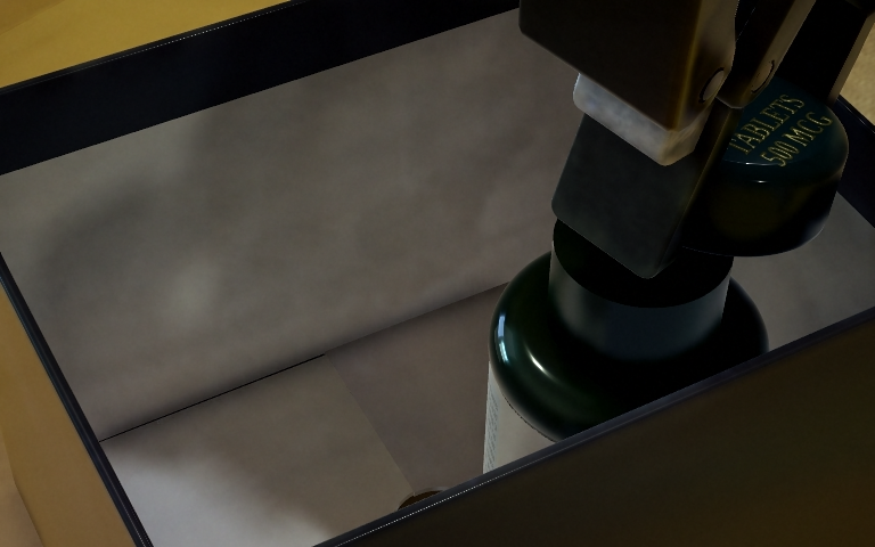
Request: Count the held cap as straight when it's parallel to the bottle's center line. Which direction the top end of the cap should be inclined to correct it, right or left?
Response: It should be inclined to the left.
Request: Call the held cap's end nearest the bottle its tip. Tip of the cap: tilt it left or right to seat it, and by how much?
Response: Right by 4°
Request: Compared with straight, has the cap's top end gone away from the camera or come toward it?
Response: Away
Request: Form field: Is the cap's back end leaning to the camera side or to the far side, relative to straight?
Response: The back end leans 11° to the far side.
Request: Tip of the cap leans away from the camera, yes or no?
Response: No
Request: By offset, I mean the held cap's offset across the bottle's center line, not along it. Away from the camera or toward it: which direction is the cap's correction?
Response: Toward the camera.
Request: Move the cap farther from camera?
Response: No
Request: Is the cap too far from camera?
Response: Yes
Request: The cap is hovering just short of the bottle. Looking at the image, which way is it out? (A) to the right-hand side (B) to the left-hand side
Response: A
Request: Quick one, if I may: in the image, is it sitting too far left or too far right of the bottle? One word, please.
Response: right
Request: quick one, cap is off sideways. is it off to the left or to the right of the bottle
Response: to the right
